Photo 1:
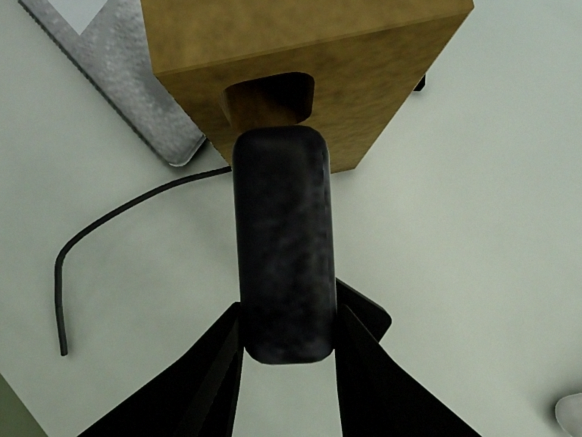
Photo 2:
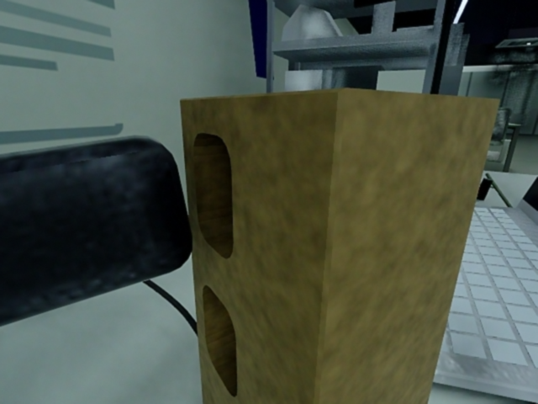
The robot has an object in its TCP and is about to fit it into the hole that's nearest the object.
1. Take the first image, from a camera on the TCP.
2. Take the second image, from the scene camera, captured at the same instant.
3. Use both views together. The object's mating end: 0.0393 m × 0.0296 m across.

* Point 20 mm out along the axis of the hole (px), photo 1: [281, 164]
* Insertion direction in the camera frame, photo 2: [0.83, -0.16, 0.53]
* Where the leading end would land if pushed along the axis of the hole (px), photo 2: [213, 191]

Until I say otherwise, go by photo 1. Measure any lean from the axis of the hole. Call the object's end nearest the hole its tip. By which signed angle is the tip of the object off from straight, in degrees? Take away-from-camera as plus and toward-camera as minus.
-7°

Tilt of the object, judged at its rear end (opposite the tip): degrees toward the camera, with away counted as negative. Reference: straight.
-7°

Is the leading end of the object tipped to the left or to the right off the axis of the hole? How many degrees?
Right, 9 degrees

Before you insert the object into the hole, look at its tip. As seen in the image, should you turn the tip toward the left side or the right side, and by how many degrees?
The left side, 9 degrees
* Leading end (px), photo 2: [181, 196]
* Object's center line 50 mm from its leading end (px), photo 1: [288, 283]
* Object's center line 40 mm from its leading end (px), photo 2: [25, 232]

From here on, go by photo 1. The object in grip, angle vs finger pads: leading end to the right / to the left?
Left

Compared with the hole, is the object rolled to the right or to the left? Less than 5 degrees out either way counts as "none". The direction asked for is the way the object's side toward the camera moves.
none
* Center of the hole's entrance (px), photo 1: [269, 108]
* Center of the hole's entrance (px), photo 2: [211, 195]

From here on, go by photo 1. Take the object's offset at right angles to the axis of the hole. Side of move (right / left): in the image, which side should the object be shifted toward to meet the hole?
Left

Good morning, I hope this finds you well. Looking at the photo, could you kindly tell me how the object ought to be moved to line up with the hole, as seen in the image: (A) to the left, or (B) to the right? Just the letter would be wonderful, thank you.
A
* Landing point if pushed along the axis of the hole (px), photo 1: [274, 105]
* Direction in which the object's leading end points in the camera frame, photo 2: [0.90, -0.24, 0.37]
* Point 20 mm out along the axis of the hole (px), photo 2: [148, 205]
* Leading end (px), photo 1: [280, 134]

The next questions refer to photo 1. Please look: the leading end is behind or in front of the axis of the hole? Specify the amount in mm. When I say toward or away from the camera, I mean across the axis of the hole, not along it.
In front, 2 mm

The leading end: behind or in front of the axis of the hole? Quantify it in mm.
In front, 2 mm
